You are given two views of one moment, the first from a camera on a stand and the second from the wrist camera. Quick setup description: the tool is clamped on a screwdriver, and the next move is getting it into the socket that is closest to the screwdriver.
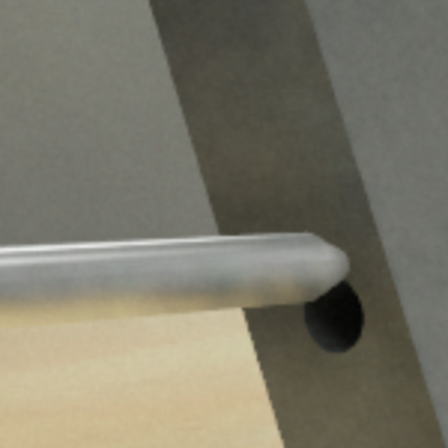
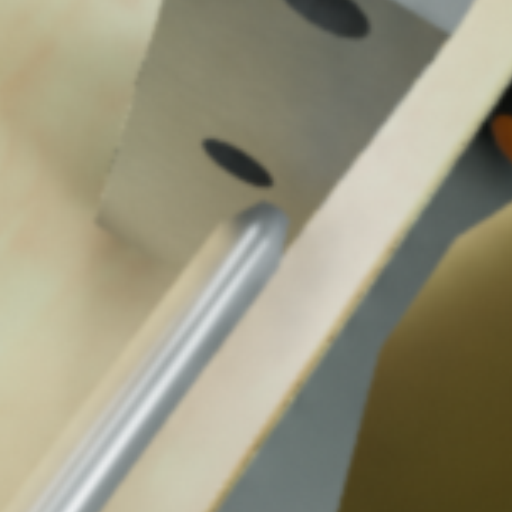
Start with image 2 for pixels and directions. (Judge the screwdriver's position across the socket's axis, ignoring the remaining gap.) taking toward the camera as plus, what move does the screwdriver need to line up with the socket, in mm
-4 mm

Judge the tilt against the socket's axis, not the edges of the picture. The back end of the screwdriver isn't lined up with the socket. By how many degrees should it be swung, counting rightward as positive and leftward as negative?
+4°

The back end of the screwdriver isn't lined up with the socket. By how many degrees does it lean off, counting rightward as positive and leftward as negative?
-4°

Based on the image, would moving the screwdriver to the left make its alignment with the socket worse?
No

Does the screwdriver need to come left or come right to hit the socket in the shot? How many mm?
Left, 5 mm

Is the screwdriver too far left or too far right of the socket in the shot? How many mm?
Right, 5 mm

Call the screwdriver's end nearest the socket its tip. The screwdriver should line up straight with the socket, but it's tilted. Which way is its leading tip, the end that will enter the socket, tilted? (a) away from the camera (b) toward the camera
a

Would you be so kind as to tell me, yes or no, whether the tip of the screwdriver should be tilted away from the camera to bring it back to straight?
No
